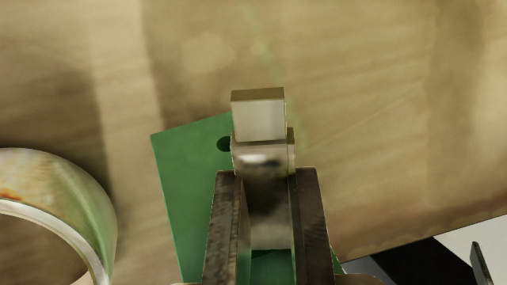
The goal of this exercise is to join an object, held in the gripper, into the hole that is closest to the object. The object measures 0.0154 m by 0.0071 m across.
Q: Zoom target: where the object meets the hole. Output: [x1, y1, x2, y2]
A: [160, 65, 380, 285]
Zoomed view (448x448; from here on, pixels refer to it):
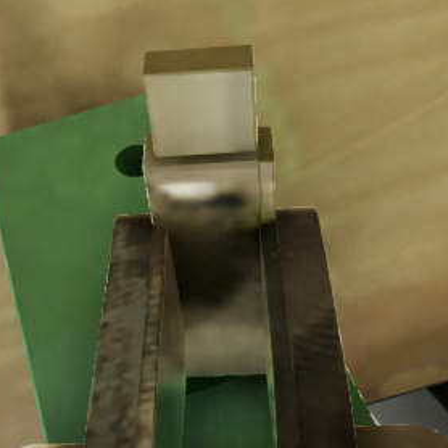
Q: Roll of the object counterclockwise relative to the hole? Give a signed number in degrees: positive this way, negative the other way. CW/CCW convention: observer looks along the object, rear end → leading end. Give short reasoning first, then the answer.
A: Across its leading end, its midline runs from [178, 361] to [278, 357]
Matched to the hole, that would run from [181, 375] to [274, 343]
So it's rolled about 19° clockwise
So: -19
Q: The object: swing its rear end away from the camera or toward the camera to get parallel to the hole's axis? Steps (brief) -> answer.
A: Leading end at [228, 359]
50 mm back along its center line: [203, 103]
If it were straight, that would be at [207, 138]
The difference has a component of 37.9 px away from the camera
At about 6.51 px/mm, that's 37.9 / 6.51 = 5.8 mm
Its rear end leans asin(5.8 / 50) = 7° that way, so its leading end points toward the camera
So: Toward
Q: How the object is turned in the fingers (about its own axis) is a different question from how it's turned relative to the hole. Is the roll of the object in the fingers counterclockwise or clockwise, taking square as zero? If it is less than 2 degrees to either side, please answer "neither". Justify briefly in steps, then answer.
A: Across its leading end, its midline runs from [178, 361] to [278, 357]
Square in the fingers, that would run from [178, 362] to [278, 356]
So it's rolled about 1° clockwise
So: neither
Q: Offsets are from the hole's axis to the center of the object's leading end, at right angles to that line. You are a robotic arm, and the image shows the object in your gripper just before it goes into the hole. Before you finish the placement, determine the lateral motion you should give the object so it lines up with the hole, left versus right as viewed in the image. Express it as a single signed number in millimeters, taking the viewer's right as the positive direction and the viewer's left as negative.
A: -1.8 mm
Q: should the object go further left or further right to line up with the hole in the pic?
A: further left
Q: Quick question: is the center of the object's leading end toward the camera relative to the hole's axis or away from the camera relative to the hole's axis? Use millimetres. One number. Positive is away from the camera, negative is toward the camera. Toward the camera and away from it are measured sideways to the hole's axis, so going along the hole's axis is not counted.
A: -0.6
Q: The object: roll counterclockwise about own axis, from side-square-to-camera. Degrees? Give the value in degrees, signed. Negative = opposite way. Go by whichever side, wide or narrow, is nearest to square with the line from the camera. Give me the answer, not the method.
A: -3
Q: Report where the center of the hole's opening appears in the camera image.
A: [217, 358]
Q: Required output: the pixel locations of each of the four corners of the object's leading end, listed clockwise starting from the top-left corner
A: [179, 342], [277, 338], [280, 377], [178, 381]
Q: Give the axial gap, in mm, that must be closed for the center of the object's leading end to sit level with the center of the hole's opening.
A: 0.5 mm
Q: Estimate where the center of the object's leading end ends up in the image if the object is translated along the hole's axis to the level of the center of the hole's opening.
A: [228, 361]
